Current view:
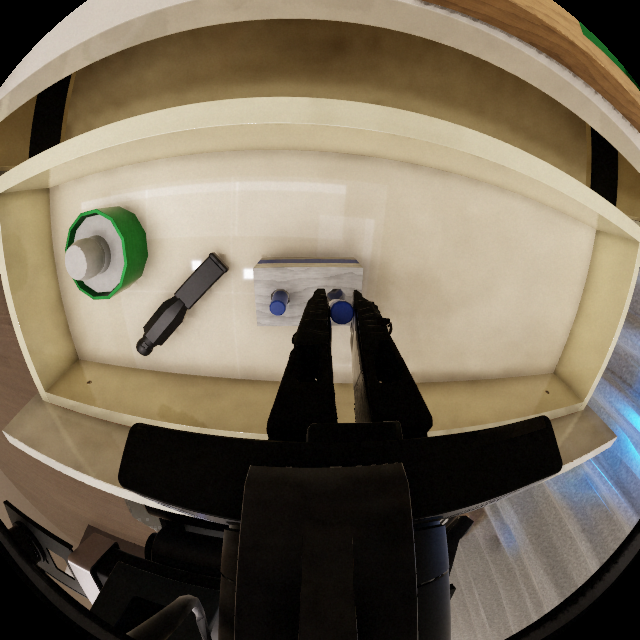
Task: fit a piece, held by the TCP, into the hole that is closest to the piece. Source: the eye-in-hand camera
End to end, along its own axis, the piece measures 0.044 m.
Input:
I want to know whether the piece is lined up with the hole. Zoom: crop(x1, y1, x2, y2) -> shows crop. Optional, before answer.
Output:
crop(280, 260, 380, 360)
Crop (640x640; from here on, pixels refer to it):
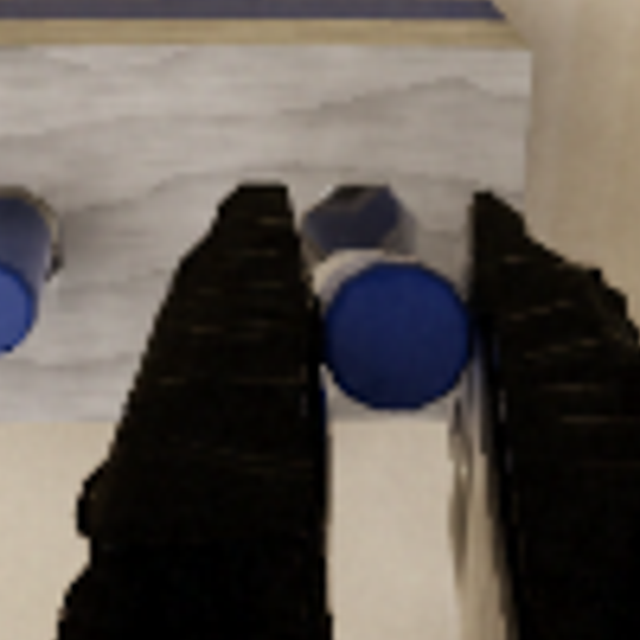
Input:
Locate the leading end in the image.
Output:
[356, 304]
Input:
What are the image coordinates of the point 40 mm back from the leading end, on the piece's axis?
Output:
[392, 333]
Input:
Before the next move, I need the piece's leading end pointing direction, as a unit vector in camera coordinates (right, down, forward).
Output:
[0.00, -0.09, 1.00]
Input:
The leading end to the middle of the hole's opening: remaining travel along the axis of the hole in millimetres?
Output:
17 mm
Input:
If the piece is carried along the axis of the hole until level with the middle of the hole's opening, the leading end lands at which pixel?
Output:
[338, 235]
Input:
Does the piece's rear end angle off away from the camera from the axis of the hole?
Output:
No
